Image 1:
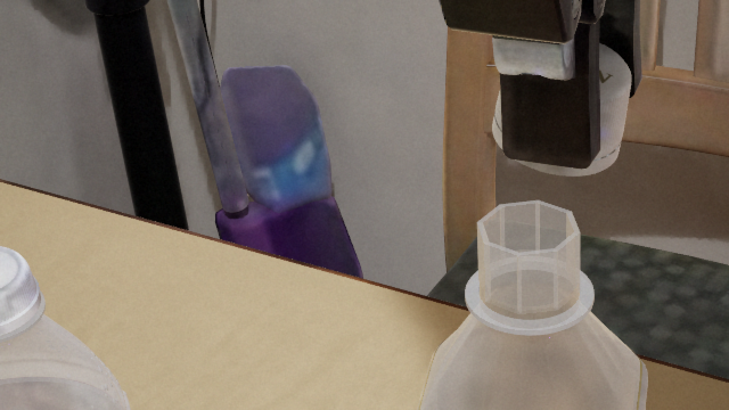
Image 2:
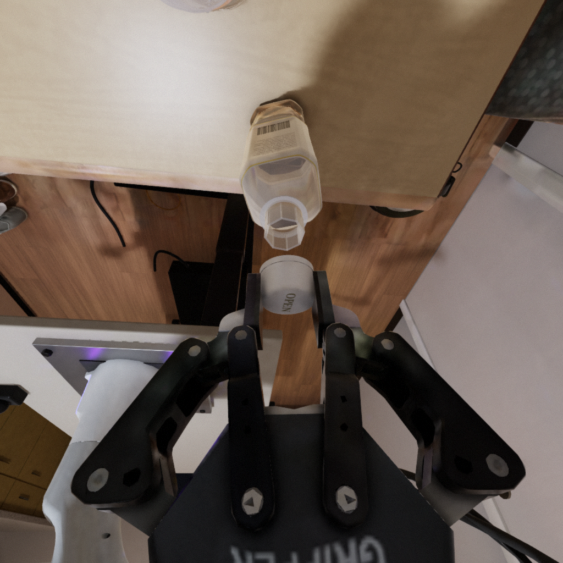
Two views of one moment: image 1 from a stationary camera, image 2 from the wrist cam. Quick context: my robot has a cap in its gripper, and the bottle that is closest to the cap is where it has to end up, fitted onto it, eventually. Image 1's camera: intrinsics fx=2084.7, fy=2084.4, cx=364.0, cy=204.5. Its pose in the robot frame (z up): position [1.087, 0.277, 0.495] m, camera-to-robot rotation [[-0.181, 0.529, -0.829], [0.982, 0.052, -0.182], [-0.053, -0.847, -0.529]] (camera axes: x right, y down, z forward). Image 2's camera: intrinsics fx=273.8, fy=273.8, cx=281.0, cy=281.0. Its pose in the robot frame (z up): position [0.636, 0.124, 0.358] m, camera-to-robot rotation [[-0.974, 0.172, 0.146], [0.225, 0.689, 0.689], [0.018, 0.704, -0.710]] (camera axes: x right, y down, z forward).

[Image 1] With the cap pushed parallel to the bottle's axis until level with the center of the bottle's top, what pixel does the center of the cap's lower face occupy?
(555, 231)
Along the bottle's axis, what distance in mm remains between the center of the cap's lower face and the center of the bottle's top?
26.4 mm
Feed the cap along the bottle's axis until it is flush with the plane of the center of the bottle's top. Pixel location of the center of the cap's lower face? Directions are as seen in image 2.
(285, 243)
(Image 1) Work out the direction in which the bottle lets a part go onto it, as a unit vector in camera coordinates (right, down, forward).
[0.05, 0.85, 0.53]
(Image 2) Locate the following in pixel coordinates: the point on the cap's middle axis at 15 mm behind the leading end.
(287, 293)
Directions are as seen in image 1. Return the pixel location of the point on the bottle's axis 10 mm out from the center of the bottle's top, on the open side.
(527, 193)
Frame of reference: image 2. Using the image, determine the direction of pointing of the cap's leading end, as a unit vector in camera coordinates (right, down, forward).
[-0.03, -0.83, 0.56]
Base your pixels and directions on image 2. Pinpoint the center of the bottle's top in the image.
(284, 234)
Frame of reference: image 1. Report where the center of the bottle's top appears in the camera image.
(528, 227)
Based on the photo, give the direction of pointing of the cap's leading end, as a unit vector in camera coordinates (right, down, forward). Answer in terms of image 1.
[-0.13, 0.81, 0.58]
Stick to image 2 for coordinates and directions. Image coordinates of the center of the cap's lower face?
(286, 271)
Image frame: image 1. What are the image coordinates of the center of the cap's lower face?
(555, 138)
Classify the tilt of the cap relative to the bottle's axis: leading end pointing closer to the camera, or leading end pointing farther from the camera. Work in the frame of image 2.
closer
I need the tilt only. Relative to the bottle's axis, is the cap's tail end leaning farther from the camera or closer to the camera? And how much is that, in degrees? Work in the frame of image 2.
11° farther
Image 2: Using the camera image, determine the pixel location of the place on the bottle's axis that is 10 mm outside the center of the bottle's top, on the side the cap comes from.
(284, 244)
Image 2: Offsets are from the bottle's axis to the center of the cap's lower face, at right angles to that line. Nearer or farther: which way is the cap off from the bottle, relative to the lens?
Farther
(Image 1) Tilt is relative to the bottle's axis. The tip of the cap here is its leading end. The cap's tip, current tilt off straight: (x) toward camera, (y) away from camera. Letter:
y
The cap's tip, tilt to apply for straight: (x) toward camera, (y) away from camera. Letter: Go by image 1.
x
